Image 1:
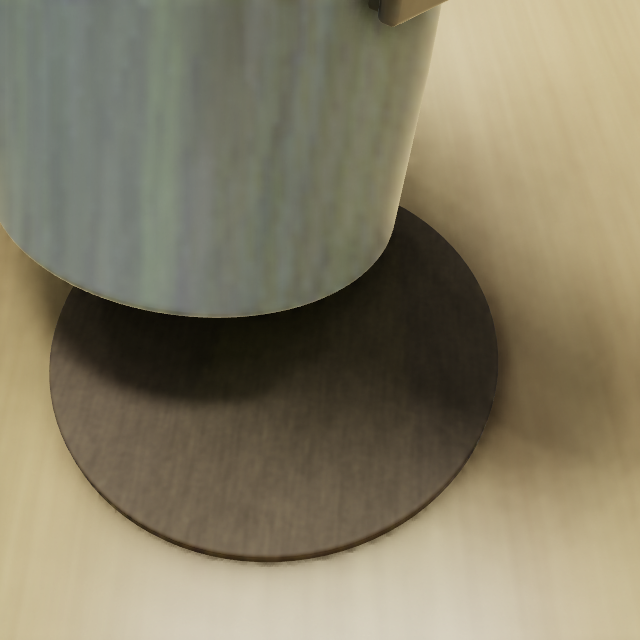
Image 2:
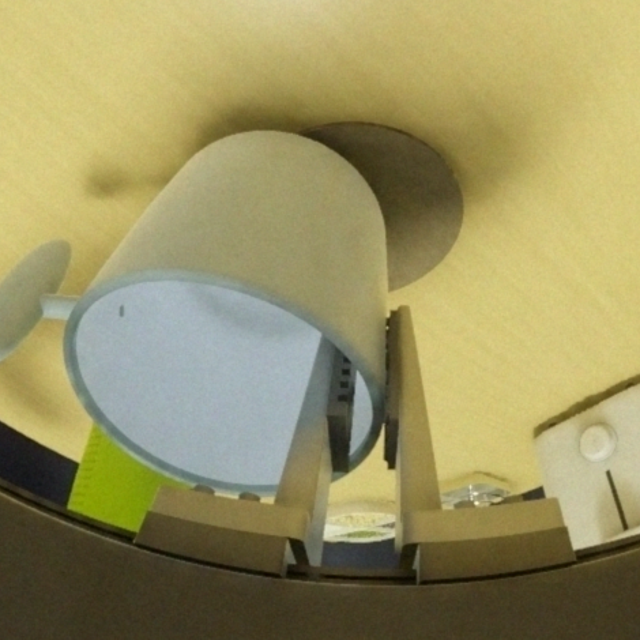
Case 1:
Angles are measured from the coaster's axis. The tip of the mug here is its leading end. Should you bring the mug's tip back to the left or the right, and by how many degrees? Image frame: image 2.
The left, 3°
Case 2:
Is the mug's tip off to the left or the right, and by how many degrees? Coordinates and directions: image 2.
The right, 3°
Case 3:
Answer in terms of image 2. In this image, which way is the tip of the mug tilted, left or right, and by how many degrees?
Right, 3 degrees
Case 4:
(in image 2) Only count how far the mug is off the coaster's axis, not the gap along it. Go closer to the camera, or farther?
Farther.
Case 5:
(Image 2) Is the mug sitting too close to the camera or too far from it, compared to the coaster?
Too close
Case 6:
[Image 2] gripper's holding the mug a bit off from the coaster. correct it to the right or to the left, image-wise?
to the right
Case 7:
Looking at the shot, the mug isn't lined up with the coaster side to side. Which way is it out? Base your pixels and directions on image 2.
Left
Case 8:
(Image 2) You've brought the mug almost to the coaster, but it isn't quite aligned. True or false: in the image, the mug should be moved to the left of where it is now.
False
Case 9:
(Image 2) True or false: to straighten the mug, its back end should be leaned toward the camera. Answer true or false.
false
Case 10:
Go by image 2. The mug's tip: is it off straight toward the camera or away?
Away, by 16°.
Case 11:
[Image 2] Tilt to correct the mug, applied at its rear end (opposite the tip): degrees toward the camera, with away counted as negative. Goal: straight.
-16°
